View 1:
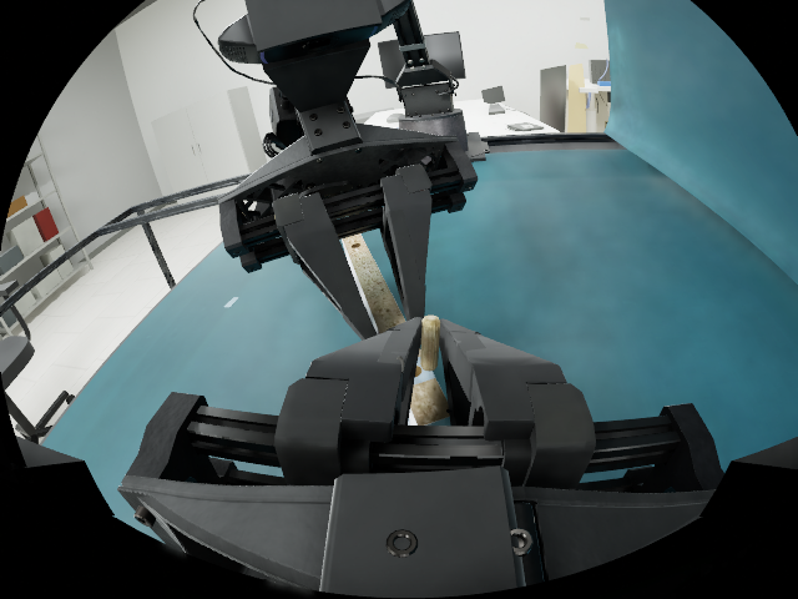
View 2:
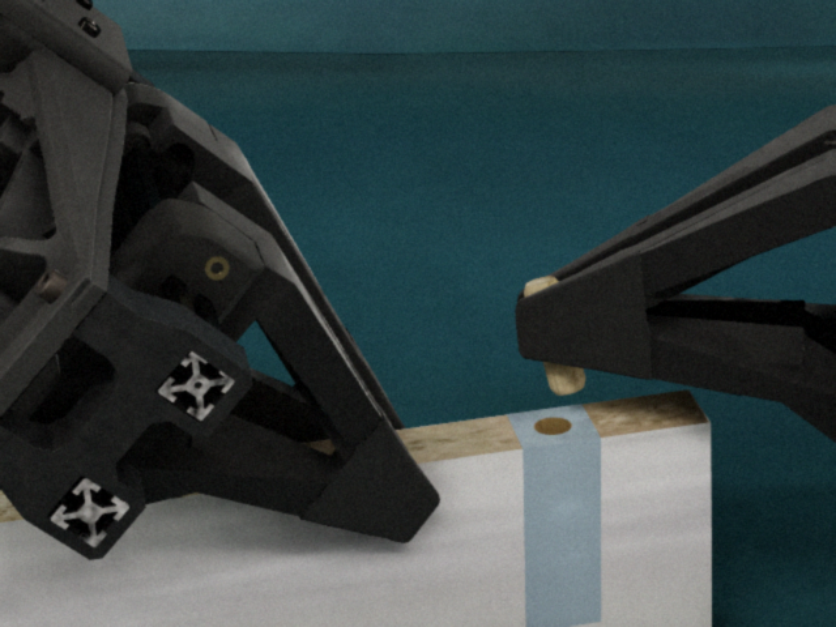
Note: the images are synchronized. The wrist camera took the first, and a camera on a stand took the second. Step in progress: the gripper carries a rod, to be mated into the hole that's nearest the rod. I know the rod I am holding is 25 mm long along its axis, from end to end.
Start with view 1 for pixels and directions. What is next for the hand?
Swing the rod's top 11 deg left and 12 deg closer to the camera, pivoting on its lower end. Move the rod 7.4 mm left and 4.2 mm farther from the camera. Then push it straight in.
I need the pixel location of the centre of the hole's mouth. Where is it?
(413, 371)
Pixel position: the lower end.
(428, 367)
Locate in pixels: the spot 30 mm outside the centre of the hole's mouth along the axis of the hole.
(403, 321)
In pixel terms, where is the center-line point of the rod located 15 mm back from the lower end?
(430, 338)
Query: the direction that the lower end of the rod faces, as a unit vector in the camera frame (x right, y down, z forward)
[-0.01, 0.93, 0.36]
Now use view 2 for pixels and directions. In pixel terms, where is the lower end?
(569, 389)
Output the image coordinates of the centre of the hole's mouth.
(552, 426)
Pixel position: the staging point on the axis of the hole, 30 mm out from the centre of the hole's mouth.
(546, 298)
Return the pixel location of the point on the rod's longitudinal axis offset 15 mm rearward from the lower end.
(551, 324)
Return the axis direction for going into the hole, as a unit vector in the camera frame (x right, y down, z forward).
[0.07, 0.90, 0.43]
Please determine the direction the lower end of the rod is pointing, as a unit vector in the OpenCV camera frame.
[0.27, 0.93, 0.23]
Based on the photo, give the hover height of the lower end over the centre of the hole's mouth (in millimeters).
4.7
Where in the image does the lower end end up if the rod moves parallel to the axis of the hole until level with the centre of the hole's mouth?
(570, 409)
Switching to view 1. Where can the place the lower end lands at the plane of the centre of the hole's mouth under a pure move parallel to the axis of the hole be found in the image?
(430, 374)
